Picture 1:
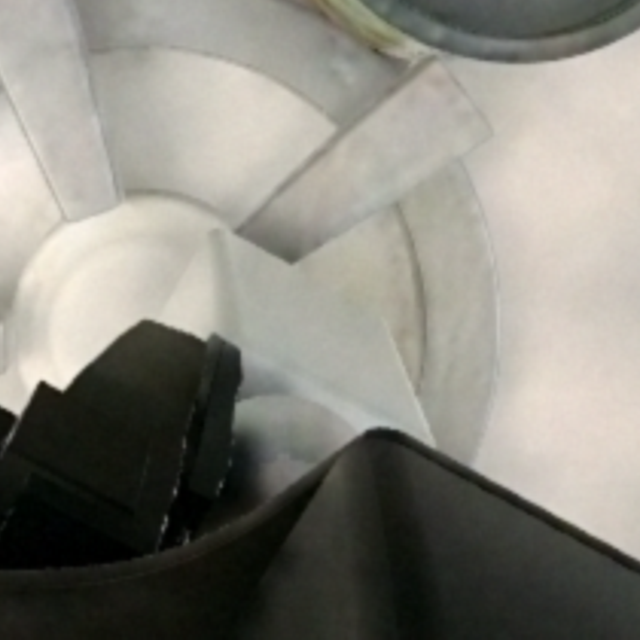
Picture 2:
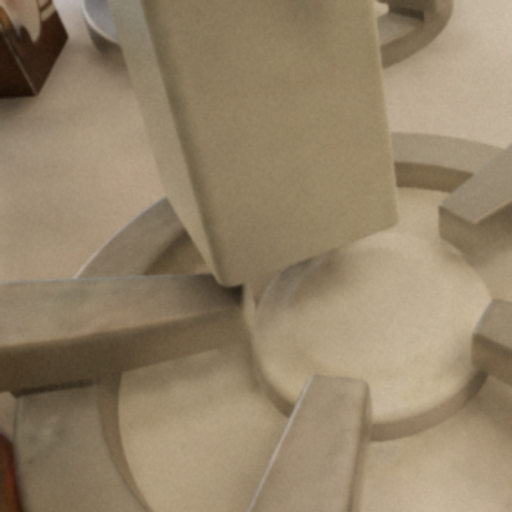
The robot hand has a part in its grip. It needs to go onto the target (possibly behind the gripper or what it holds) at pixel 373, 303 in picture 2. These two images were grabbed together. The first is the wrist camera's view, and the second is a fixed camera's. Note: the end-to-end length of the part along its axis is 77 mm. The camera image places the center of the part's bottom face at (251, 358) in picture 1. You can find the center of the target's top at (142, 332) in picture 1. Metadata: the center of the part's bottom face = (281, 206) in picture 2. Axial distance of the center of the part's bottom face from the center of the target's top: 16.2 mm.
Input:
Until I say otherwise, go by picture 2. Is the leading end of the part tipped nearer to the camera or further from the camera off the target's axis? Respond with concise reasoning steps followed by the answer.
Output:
Leading end at (281, 206)
30 mm back along its center line: (247, 47)
If it were straight, that would be at (242, 54)
The difference has a component of 7.1 px further from the camera
At about 3.19 px/mm, that's 7.1 / 3.19 = 2.2 mm
Its tail end leans asin(2.2 / 30) = 4° that way, so its leading end points nearer to the camera
Answer: nearer
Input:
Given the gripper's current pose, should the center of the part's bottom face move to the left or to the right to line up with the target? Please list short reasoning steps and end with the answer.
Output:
Leading end at (281, 206), target at (373, 303)
Gap along the axis ≈ 16.2 mm
Pushed straight on, it lands at (296, 267)
Its miss has a component of 68.8 px to the left
Scale that way ≈ 5.11 px/mm
Offset = 68.8 / 5.11 = 13.5 mm
Answer: right
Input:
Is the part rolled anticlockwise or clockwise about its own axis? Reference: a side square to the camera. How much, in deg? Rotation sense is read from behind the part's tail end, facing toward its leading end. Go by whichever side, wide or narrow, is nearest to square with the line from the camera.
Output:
16 degrees anticlockwise
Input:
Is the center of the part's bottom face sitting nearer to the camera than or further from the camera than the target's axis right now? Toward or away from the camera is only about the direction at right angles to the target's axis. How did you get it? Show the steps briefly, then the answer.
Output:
Picture 2: leading end at (281, 206), target at (373, 303)
Picture 1: leading end at (251, 358), target at (142, 332)
Let g be the gap along the axis, d the offset away from picture 2's camera, and s the offset to the right in picture 2
s ≈ -13.5 mm
In picture 2 it looks 20.0 mm out along the axis: 0.66 g + 0.75 d + 0.06 s = 20.0
In picture 1 it looks 18.4 mm across the axis (right is positive): 0.88 d - 0.48 s = 18.4
Solving: g = 16.1 mm, d = 13.5 mm
Answer: further
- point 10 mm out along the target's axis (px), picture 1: (138, 344)
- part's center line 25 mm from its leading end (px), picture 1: (261, 411)
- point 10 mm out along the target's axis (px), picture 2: (368, 268)
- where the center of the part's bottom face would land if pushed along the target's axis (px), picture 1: (249, 338)
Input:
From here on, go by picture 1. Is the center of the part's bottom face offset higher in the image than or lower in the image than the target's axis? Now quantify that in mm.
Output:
1.1 mm lower
